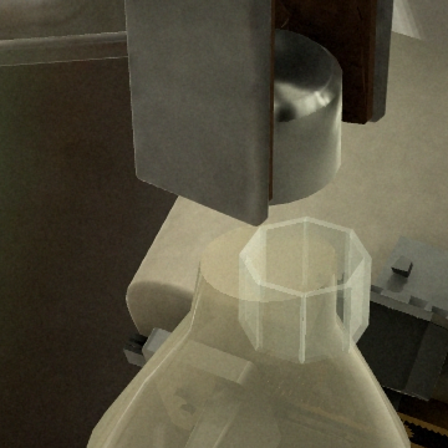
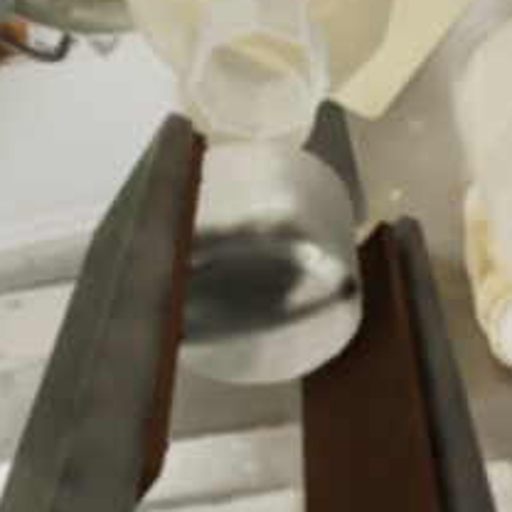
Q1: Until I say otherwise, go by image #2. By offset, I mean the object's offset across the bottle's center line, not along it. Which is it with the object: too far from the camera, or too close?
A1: Too far from the camera, 9 mm.
